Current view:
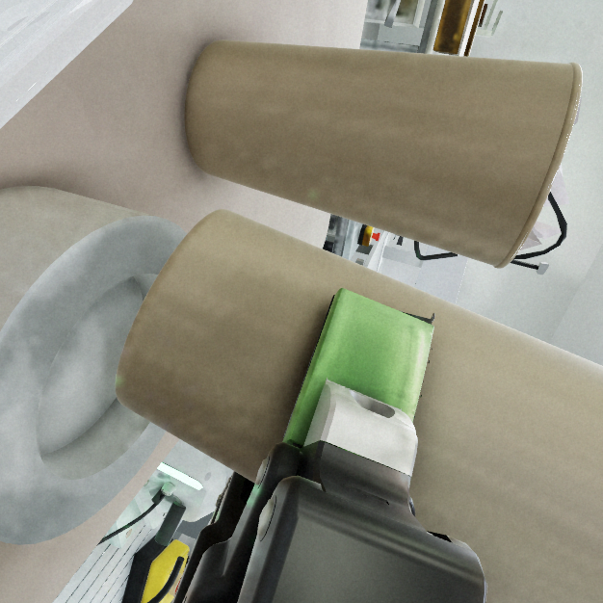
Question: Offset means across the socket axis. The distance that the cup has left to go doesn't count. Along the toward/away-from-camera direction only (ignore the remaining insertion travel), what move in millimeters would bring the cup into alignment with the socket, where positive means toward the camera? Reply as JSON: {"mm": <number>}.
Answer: {"mm": -13.8}

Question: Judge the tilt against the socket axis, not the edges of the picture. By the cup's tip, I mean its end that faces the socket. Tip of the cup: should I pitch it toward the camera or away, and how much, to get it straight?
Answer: Away, 16°

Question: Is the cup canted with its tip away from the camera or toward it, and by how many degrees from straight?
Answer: Tip toward the camera, 16°

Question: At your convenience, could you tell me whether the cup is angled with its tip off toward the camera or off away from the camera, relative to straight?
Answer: Toward

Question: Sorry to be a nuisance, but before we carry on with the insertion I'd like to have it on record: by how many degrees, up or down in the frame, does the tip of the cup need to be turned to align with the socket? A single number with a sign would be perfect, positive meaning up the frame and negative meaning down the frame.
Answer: -6°

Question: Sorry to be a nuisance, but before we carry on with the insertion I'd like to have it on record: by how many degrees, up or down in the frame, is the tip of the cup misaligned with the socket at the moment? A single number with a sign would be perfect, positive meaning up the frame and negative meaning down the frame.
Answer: +6°

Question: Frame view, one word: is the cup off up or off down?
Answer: up

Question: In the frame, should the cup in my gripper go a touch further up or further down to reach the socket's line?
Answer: down

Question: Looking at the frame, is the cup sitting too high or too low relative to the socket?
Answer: Too high
